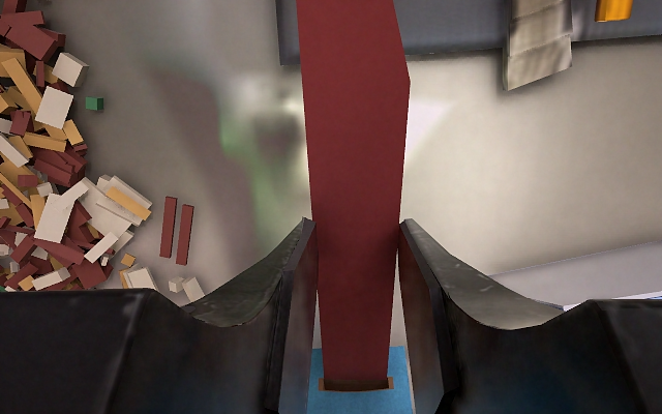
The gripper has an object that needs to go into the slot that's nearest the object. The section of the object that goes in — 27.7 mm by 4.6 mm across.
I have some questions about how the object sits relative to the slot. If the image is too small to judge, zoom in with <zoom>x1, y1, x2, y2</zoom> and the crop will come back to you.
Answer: <zoom>240, 180, 460, 400</zoom>
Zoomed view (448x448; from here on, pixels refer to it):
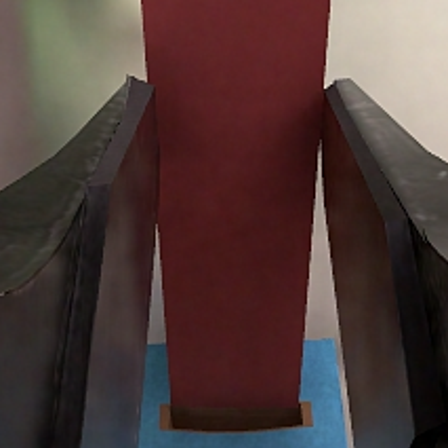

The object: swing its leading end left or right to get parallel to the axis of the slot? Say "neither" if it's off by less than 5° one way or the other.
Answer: neither

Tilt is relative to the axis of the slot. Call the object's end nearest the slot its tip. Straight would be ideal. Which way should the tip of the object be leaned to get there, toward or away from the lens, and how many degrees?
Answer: Away from the lens, 7°

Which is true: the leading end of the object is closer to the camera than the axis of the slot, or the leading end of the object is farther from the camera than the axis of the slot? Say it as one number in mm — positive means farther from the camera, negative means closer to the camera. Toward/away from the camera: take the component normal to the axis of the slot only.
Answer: 2.1

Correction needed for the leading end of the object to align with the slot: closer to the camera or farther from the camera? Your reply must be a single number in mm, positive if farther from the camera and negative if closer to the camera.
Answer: -2.1

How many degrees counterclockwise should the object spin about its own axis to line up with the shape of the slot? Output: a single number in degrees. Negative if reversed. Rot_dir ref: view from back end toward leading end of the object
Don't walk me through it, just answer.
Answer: 1
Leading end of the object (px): [234, 399]
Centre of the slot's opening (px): [235, 417]
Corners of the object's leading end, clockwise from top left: [171, 390], [297, 391], [298, 408], [170, 407]
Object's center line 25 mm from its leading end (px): [233, 325]
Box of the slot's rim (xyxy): [168, 403, 302, 431]
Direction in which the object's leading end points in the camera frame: [0.04, 0.81, 0.59]
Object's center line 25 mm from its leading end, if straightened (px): [231, 339]
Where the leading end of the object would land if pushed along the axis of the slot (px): [234, 408]
